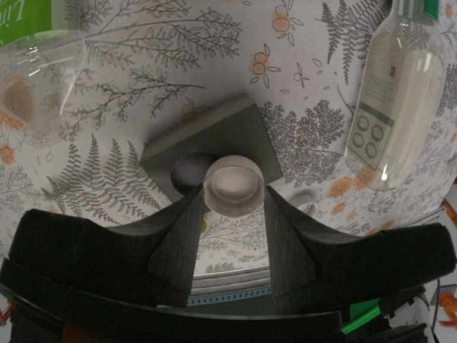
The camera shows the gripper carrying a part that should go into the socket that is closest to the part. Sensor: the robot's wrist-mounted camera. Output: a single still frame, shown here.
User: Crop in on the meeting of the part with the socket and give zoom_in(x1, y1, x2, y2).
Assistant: zoom_in(140, 50, 340, 250)
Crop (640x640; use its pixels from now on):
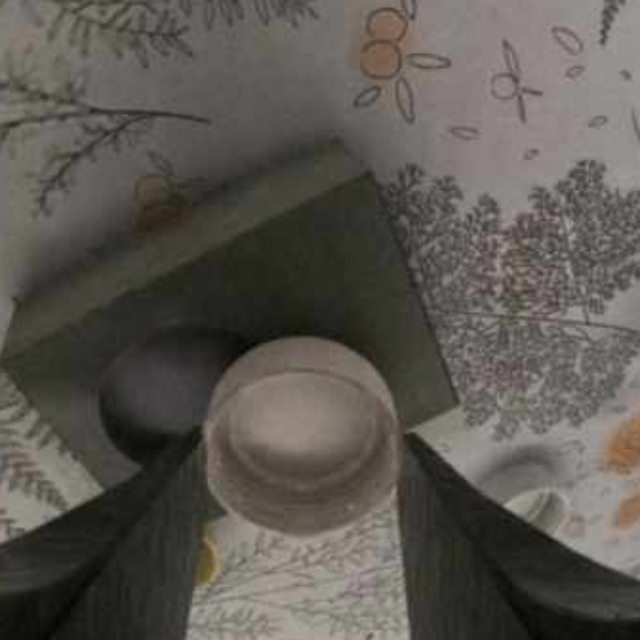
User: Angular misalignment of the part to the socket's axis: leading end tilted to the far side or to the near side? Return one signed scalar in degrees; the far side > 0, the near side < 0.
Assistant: 10
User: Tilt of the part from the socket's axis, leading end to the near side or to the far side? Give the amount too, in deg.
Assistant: Far side, 10 deg
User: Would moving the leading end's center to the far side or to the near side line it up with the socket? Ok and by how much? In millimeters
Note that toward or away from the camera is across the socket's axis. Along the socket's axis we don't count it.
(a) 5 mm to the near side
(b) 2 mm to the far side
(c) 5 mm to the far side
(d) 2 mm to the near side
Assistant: a
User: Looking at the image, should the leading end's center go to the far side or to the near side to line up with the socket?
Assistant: Near side
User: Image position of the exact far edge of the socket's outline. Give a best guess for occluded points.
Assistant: [210, 473]
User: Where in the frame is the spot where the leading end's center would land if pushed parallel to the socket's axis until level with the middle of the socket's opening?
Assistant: [295, 398]
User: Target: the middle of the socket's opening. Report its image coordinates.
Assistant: [191, 406]
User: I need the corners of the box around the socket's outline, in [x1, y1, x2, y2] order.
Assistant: [98, 324, 282, 475]
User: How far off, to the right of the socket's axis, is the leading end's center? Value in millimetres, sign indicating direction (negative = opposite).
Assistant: 23
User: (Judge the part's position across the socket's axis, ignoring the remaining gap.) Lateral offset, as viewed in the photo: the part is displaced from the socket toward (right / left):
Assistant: Right
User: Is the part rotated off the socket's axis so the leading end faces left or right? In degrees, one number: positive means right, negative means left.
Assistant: 11
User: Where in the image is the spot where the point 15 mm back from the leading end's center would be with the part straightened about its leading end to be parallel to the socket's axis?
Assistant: [317, 463]
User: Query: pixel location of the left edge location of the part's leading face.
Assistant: [214, 430]
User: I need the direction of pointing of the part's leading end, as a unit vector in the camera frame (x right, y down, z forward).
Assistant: [0.04, -0.45, 0.89]
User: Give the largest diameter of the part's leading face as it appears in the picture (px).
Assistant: 180 px
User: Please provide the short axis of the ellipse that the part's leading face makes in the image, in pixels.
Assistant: 157 px
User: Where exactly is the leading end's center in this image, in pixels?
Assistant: [302, 418]
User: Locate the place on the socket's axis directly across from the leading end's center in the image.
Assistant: [193, 426]
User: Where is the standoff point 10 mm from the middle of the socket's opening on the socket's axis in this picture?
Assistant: [194, 433]
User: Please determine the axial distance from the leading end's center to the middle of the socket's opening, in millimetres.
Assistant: 7 mm
